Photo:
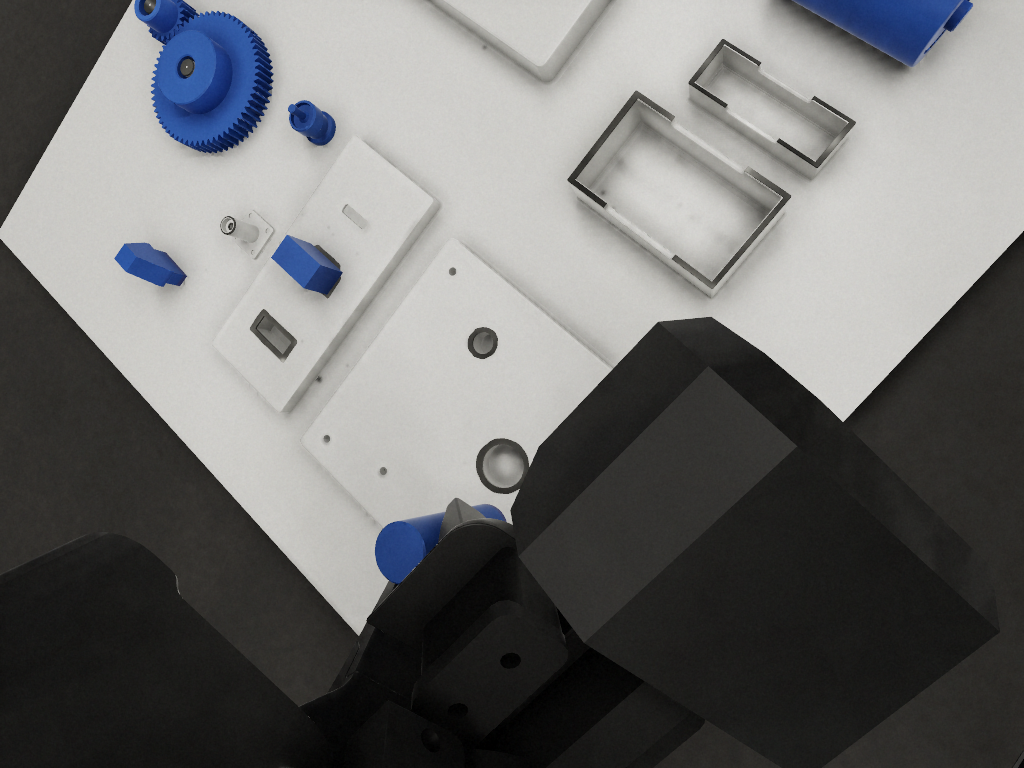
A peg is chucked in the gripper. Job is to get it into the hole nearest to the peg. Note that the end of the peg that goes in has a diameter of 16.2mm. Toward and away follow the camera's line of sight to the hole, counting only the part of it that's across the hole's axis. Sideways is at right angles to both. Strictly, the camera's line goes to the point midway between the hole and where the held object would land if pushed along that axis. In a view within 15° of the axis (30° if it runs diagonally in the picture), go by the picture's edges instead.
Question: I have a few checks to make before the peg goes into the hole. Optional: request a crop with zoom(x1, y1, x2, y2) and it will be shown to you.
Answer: zoom(360, 370, 600, 610)
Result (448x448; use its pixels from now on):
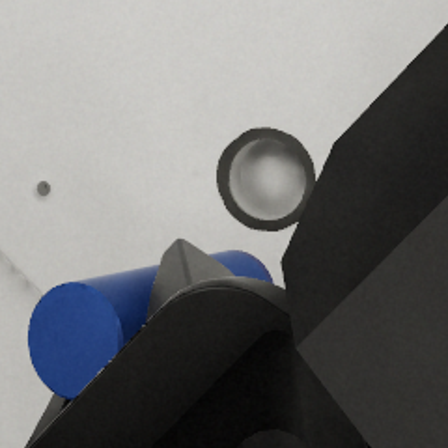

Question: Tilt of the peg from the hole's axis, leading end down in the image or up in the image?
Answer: Down

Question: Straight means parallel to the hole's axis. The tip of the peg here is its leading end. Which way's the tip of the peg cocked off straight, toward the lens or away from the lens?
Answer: Toward

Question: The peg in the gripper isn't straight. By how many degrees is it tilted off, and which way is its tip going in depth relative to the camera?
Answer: 5.4°, tip toward the camera
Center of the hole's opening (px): (266, 179)
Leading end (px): (236, 295)
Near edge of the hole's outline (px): (301, 162)
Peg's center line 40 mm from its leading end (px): (110, 331)
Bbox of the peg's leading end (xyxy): [197, 249, 277, 341]
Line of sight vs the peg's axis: 28.6°
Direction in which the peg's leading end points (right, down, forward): [0.43, 0.08, 0.90]
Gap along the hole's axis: 36.3 mm
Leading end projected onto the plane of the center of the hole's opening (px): (295, 259)
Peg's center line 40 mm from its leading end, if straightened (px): (142, 352)
